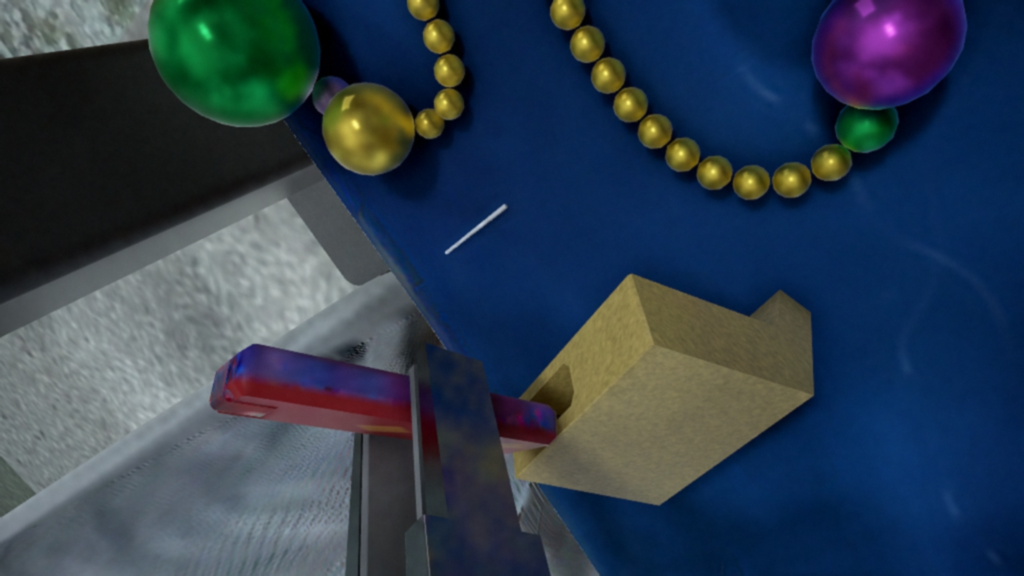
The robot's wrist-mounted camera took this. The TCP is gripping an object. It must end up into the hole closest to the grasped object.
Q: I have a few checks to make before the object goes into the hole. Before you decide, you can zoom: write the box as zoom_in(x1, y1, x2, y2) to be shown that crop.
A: zoom_in(180, 146, 610, 576)
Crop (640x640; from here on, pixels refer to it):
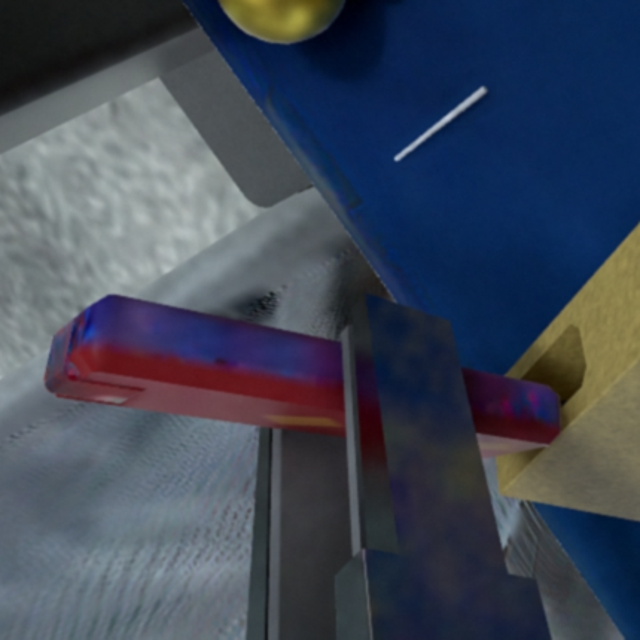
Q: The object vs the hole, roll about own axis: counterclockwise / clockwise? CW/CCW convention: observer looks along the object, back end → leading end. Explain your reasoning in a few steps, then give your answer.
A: Across its leading end, its midline runs from [525, 450] to [525, 399]
Matched to the hole, that would run from [531, 447] to [519, 402]
So it's rolled about 20° clockwise
So: Clockwise
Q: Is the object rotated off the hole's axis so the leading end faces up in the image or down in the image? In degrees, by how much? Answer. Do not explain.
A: Up, 2 degrees
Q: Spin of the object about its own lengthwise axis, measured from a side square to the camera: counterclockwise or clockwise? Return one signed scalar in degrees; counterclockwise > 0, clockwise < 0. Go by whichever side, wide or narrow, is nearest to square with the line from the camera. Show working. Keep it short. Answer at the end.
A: Across its leading end, its midline runs from [525, 450] to [525, 399]
Square to the camera, that would run from [521, 450] to [529, 399]
So it's rolled about 14° counterclockwise
So: 14
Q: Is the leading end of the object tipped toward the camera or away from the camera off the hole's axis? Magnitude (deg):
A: Away, 11 degrees
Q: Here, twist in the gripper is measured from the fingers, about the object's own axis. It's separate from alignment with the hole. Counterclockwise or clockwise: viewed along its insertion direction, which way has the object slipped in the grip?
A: It has slipped clockwise in the grip.
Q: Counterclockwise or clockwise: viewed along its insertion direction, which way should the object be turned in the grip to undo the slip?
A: It should be turned counterclockwise in the grip.
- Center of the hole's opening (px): [544, 387]
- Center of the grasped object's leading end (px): [525, 424]
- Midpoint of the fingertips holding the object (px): [351, 381]
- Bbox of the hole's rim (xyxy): [507, 316, 589, 455]
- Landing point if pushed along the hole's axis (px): [535, 427]
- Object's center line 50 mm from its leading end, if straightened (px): [258, 365]
